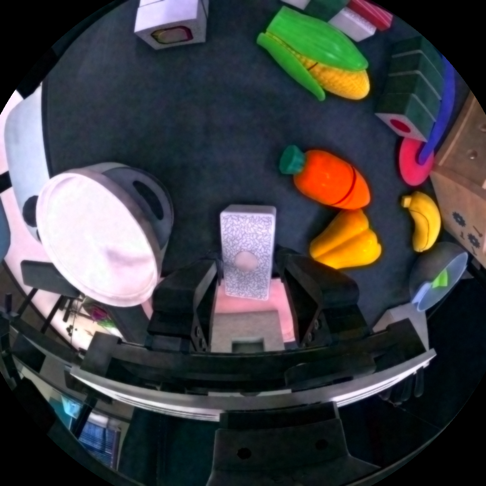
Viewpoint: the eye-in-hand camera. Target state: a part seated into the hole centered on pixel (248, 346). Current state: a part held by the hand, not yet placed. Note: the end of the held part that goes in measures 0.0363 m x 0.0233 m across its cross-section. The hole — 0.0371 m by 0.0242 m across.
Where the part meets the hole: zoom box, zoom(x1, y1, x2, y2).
zoom(140, 170, 360, 390)
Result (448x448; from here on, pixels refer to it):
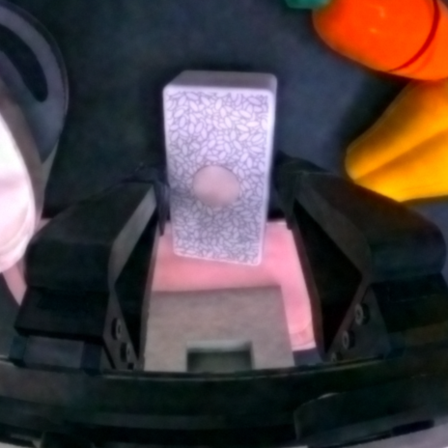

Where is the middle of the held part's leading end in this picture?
(221, 244)

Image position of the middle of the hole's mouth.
(220, 359)

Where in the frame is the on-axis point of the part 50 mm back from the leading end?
(221, 135)

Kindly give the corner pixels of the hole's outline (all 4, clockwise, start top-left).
(185, 341), (252, 338), (256, 377), (185, 379)

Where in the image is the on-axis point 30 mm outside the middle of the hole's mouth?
(220, 334)

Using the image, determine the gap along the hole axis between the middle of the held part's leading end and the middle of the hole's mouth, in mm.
76 mm

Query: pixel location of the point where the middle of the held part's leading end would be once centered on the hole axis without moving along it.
(221, 280)

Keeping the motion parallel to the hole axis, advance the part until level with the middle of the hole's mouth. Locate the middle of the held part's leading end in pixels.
(220, 330)

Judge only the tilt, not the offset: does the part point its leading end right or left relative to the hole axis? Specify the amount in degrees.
0°

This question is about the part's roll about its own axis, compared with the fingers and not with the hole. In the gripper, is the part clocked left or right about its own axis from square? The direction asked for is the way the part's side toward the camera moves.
left

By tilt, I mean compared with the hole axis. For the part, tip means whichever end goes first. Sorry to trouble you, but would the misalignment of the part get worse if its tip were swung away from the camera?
No

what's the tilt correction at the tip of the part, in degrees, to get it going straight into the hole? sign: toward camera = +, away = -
-10°

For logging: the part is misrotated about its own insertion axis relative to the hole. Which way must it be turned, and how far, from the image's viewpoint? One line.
counterclockwise 13 degrees

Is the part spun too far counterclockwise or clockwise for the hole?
Clockwise

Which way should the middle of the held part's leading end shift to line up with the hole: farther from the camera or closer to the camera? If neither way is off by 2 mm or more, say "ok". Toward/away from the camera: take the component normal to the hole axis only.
closer

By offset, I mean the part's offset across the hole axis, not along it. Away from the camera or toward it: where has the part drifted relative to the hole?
Away from it

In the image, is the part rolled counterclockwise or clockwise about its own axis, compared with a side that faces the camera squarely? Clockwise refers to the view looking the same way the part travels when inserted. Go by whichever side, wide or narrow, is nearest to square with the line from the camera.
clockwise
